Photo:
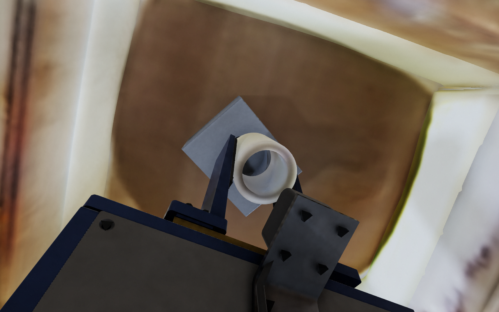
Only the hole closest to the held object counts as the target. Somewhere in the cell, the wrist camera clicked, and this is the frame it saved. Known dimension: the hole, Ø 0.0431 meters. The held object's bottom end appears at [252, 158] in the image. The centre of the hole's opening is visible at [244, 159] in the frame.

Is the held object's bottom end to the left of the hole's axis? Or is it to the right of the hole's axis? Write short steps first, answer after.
Leading end at [252, 158], hole at [244, 159]
Gap along the axis ≈ 22.4 mm
Pushed straight in, it lands at [250, 151]
Its miss has a component of 5.9 px to the right
Scale that way ≈ 1.11 px/mm
Offset = 5.9 / 1.11 = 5.3 mm
=> right
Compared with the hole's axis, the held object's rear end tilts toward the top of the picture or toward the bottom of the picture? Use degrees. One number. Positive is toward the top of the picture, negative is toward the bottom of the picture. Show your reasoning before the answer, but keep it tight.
Leading end at [252, 158]
30 mm back along its center line: [260, 167]
If it were straight, that would be at [256, 169]
The difference has a component of 1.8 px toward the top of the picture
At about 1.35 px/mm, that's 1.8 / 1.35 = 1.3 mm
Its rear end leans asin(1.3 / 30) = 2° that way, so its leading end points toward the bottom of the picture
=> 2
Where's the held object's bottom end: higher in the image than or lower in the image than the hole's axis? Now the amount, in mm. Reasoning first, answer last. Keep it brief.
Leading end at [252, 158], hole at [244, 159]
Gap along the axis ≈ 22.4 mm
Pushed straight in, it lands at [250, 151]
Its miss has a component of 7.5 px toward the top of the picture
Scale that way ≈ 1.08 px/mm
Offset = 7.5 / 1.08 = 6.9 mm
=> higher, 6.9 mm
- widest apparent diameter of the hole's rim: 48 px
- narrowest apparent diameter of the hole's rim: 46 px
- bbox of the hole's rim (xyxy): [220, 135, 268, 182]
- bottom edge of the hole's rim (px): [244, 182]
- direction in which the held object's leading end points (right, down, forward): [-0.17, -0.20, 0.96]
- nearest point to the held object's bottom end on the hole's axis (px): [246, 166]
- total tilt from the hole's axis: 6°
